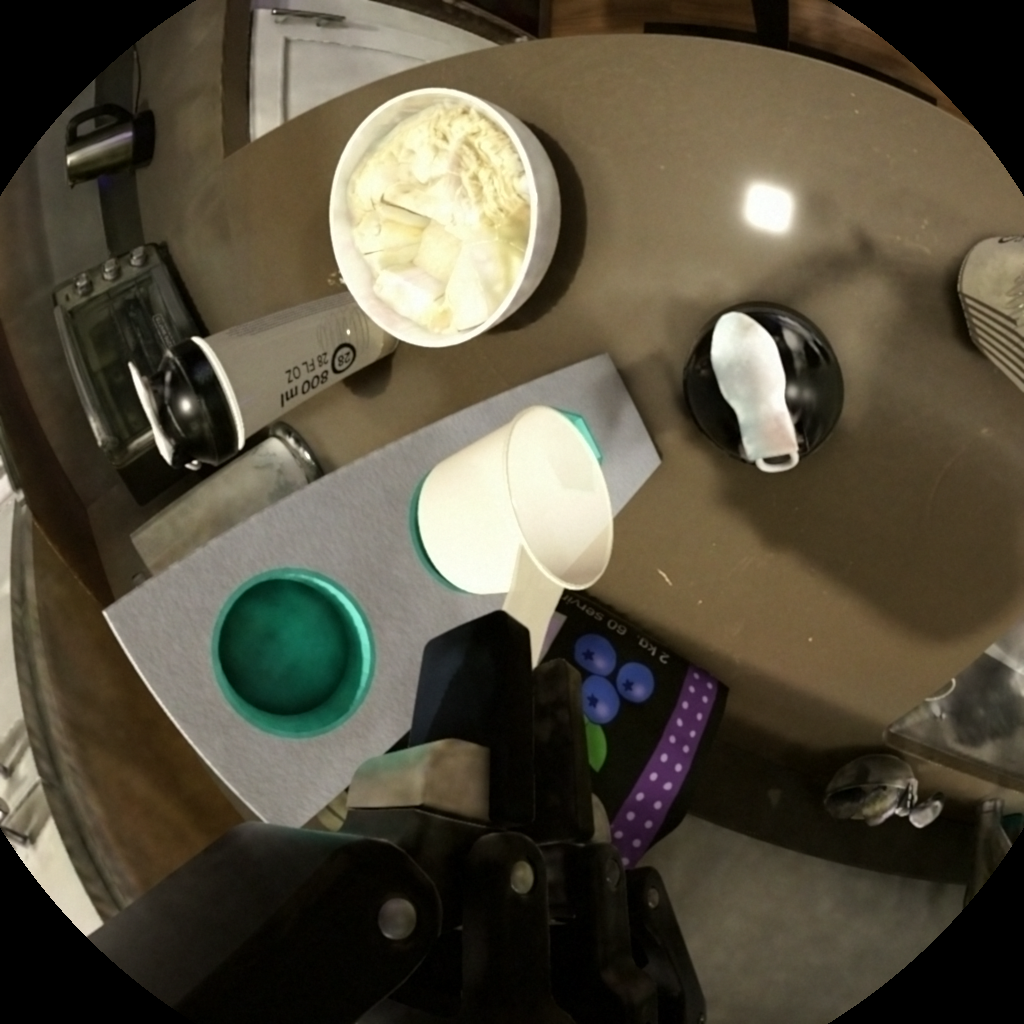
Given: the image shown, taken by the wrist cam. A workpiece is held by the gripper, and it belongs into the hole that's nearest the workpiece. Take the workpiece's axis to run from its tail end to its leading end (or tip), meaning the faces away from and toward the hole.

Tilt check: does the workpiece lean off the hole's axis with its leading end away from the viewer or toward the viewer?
toward
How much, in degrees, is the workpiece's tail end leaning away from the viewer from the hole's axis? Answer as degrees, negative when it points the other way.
+9
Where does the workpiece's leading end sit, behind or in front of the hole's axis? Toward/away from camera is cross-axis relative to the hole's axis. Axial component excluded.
in front
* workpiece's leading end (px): [471, 524]
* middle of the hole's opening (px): [470, 525]
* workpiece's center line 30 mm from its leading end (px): [548, 500]
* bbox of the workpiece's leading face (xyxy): [416, 459, 516, 593]
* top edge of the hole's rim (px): [451, 465]
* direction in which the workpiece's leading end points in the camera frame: [-0.75, 0.23, 0.62]
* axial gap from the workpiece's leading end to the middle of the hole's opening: 19 mm
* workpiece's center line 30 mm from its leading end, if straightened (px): [537, 503]
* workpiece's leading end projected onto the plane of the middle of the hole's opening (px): [441, 534]
